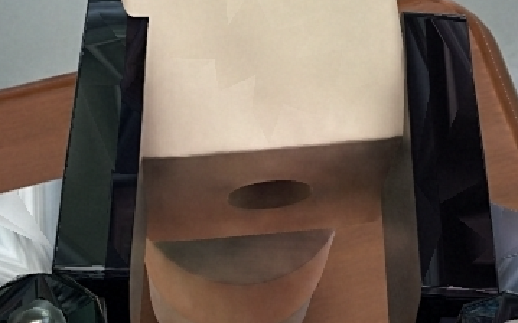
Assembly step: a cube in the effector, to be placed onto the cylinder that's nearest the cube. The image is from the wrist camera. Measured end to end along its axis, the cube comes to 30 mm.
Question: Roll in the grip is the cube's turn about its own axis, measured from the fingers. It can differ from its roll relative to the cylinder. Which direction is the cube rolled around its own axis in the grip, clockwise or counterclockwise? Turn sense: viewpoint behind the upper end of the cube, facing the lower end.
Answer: Counterclockwise

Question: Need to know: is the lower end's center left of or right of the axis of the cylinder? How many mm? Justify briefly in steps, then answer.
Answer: Lower end at (253, 132), cylinder at (239, 179)
Gap along the axis ≈ 10.7 mm
Pushed straight on, it lands at (251, 162)
Its miss has a component of 10.8 px right
Scale that way ≈ 7.37 px/mm
Offset = 10.8 / 7.37 = 1.5 mm
Answer: Right, 1.5 mm

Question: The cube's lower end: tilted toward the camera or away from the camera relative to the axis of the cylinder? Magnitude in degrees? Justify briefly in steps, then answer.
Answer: Lower end at (253, 132)
20 mm back along its center line: (259, 66)
If it were straight, that would be at (259, 64)
The difference has a component of 2.5 px toward the camera
At about 7.92 px/mm, that's 2.5 / 7.92 = 0.3 mm
Its upper end leans asin(0.3 / 20) = 1° that way, so its lower end points away from the camera
Answer: Away, 1°

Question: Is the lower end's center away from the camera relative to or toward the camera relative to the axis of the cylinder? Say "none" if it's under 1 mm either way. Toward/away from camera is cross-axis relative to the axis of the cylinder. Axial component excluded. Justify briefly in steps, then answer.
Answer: Lower end at (253, 132), cylinder at (239, 179)
Gap along the axis ≈ 10.7 mm
Pushed straight on, it lands at (251, 162)
Its miss has a component of 18.2 px away from the camera
Scale that way ≈ 6.87 px/mm
Offset = 18.2 / 6.87 = 2.6 mm
Answer: Away
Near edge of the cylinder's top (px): (231, 284)
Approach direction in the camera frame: [-0.03, 0.38, 0.93]
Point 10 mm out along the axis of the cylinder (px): (240, 152)
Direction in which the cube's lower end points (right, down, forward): [-0.03, 0.36, 0.93]
